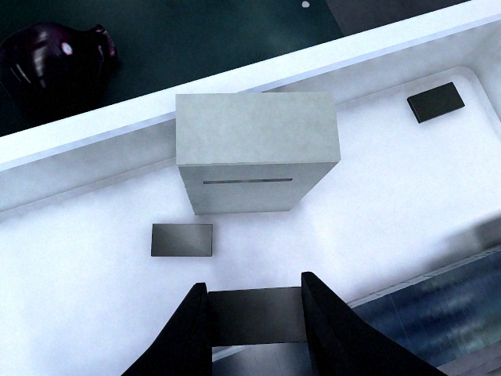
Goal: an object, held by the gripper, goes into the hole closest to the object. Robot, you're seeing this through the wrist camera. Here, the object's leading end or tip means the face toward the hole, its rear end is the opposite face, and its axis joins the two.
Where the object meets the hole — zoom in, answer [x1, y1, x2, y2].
[130, 90, 400, 360]
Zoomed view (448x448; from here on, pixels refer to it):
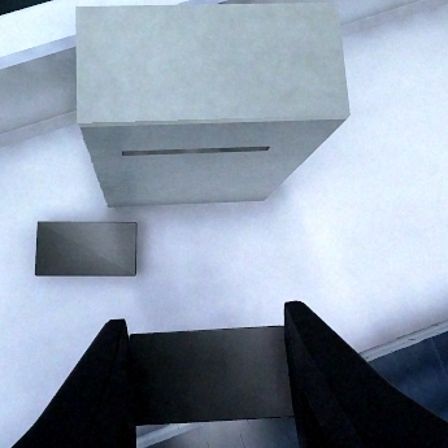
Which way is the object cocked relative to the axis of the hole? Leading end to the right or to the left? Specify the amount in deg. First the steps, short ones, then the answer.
Leading end at (208, 329)
10 mm back along its center line: (211, 388)
If it were straight, that would be at (211, 388)
The difference has a component of 0.0 px to the right
At about 5.76 px/mm, that's 0.0 / 5.76 = 0.0 mm
Its rear end leans asin(0.0 / 10) = 0° that way
=> 0°
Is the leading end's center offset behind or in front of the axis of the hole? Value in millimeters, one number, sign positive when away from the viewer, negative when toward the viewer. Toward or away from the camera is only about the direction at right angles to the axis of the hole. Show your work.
Leading end at (208, 329), hole at (196, 151)
Gap along the axis ≈ 34.2 mm
Pushed straight in, it lands at (198, 143)
Its miss has a component of 7.9 px toward the viewer
Scale that way ≈ 1.27 px/mm
Offset = 7.9 / 1.27 = 6.2 mm
=> -6.2
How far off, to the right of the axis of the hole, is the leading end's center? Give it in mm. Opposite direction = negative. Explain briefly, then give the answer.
Leading end at (208, 329), hole at (196, 151)
Gap along the axis ≈ 34.2 mm
Pushed straight in, it lands at (198, 143)
Its miss has a component of 2.2 px to the right
Scale that way ≈ 5.17 px/mm
Offset = 2.2 / 5.17 = 0.4 mm
=> +0.4
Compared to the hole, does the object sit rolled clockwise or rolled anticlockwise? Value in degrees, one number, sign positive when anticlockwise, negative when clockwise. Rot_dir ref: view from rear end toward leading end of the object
+5
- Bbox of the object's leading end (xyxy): [128, 324, 288, 334]
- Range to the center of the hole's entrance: 13.0 cm
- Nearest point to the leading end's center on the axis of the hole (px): (206, 328)
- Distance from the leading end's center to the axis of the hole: 6.2 mm
